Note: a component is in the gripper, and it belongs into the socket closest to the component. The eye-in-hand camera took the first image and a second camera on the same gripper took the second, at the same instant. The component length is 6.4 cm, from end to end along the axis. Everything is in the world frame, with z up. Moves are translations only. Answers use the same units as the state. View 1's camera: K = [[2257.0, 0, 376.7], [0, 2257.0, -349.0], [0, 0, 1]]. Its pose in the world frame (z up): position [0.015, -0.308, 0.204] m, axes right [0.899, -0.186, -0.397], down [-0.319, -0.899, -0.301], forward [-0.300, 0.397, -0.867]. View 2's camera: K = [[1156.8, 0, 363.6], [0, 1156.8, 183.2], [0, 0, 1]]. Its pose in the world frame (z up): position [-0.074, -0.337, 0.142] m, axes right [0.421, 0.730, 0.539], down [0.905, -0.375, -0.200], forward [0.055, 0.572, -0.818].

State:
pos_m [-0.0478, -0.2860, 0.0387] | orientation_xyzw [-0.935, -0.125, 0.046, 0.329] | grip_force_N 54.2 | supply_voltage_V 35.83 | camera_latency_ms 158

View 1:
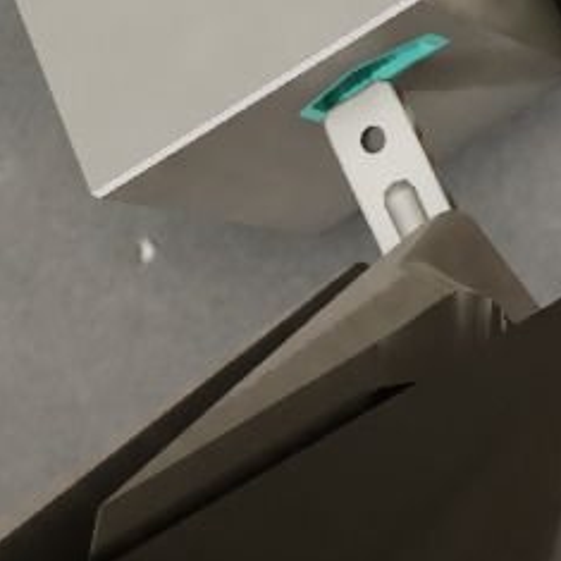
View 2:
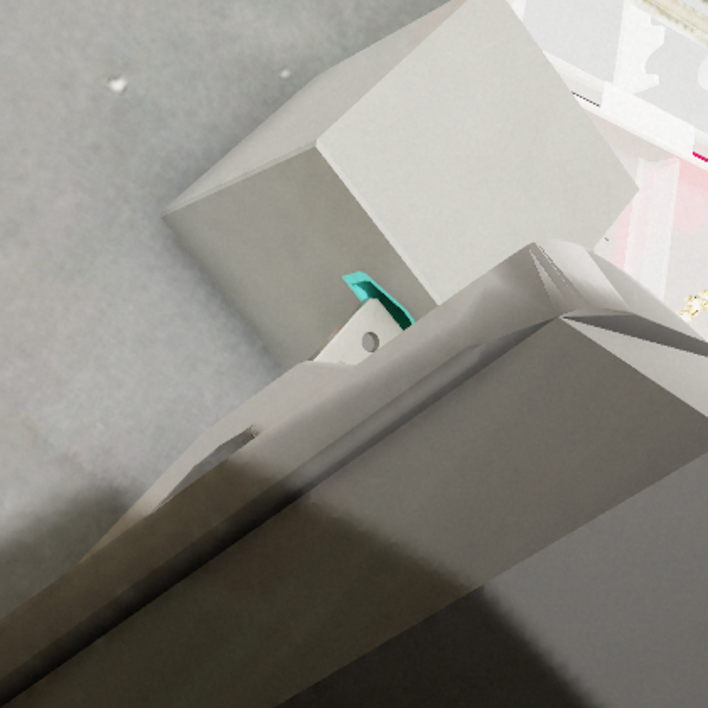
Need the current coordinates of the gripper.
[-0.0478, -0.2860, 0.0387]
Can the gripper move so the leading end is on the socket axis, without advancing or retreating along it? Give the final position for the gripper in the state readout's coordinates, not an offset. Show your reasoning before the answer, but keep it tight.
Now at [-0.0478, -0.2860, 0.0387]
Move by [0.0010, 0.0003, -0.0021]
x: -0.0478 + 0.0010 = -0.0468
y: -0.2860 + 0.0003 = -0.2857
z: 0.0387 - 0.0021 = 0.0366
=> [-0.0468, -0.2857, 0.0366]
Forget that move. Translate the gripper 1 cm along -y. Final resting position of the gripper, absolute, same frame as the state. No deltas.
[-0.0478, -0.2960, 0.0387]
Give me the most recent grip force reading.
54.2 N
